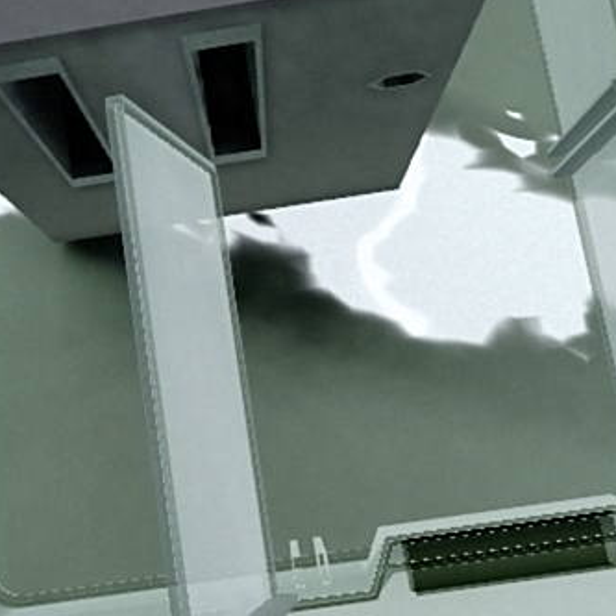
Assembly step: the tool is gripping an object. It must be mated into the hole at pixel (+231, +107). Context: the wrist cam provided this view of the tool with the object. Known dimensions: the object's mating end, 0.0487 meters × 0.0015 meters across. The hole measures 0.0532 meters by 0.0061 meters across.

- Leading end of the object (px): (167, 135)
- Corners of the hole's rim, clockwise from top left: (190, 51), (254, 40), (261, 149), (214, 156)
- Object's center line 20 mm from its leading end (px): (192, 314)
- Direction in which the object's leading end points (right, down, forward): [-0.12, -0.96, 0.24]
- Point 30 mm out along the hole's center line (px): (276, 378)
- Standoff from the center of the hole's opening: 2.0 mm
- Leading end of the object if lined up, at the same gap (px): (234, 125)
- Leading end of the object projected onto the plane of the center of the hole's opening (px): (164, 117)

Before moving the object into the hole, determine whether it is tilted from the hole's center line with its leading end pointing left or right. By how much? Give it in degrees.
1° right

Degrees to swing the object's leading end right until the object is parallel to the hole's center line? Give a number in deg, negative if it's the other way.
-1

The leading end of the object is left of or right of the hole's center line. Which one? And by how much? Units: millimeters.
7.6 mm left

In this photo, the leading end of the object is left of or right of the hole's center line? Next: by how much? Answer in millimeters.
7.6 mm left

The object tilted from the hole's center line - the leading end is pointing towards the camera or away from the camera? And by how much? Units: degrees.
1° towards

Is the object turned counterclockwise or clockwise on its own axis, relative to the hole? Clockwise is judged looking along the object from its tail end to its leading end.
Counterclockwise
